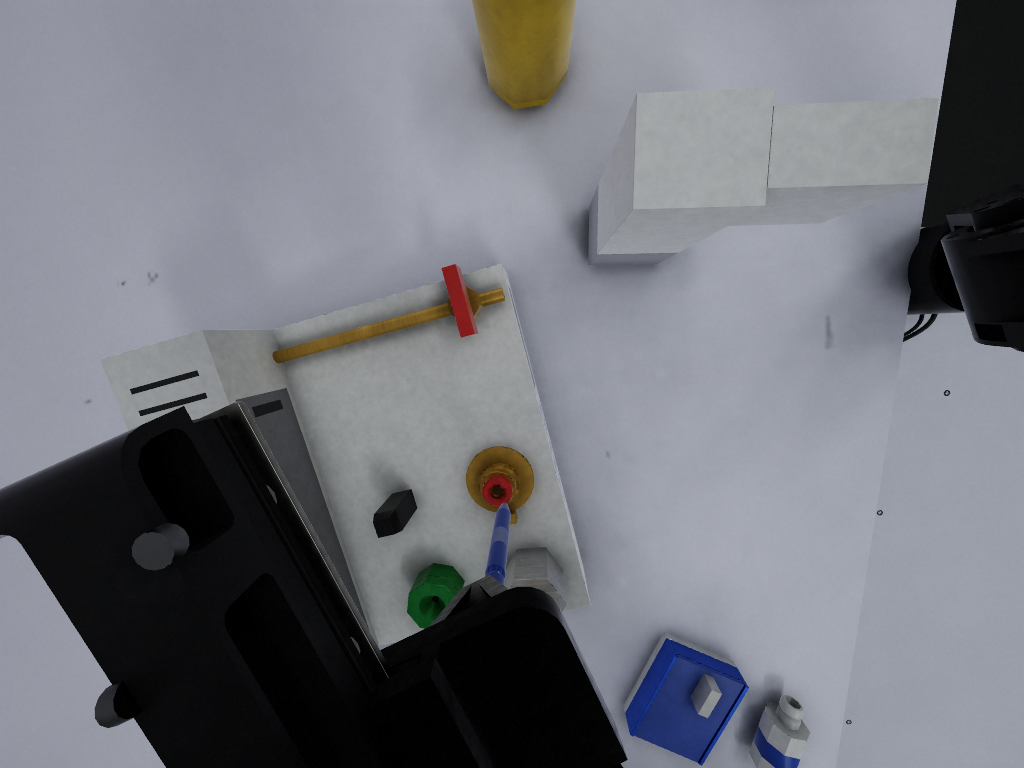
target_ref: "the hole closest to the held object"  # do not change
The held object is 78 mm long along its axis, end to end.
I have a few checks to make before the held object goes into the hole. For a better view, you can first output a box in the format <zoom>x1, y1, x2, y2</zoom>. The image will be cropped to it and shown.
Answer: <zoom>460, 460, 560, 560</zoom>
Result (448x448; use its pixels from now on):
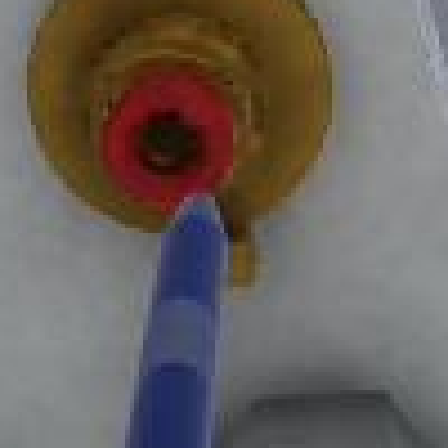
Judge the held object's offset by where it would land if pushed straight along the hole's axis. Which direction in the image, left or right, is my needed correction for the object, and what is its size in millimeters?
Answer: Left, 6 mm
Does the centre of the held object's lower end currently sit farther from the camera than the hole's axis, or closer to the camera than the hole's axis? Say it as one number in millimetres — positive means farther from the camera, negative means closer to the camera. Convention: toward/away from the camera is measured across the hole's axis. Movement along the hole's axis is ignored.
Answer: -5
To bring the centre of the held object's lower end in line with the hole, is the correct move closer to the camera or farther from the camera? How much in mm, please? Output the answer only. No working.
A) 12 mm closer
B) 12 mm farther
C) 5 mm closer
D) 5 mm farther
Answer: D
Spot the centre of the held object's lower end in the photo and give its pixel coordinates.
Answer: (199, 203)
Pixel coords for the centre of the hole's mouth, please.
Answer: (165, 147)
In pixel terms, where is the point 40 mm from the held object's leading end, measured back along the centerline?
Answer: (173, 393)
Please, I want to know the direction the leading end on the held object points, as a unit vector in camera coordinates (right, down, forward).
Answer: [0.04, -0.14, 0.99]
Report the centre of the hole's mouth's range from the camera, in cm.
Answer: 23.7 cm
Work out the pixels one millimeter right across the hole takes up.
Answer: 7.6
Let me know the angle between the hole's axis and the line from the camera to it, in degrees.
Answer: 25 degrees
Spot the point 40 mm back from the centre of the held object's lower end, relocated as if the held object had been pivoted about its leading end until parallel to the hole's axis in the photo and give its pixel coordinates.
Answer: (164, 393)
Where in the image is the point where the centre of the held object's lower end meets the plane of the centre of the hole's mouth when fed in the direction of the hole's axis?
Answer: (214, 125)
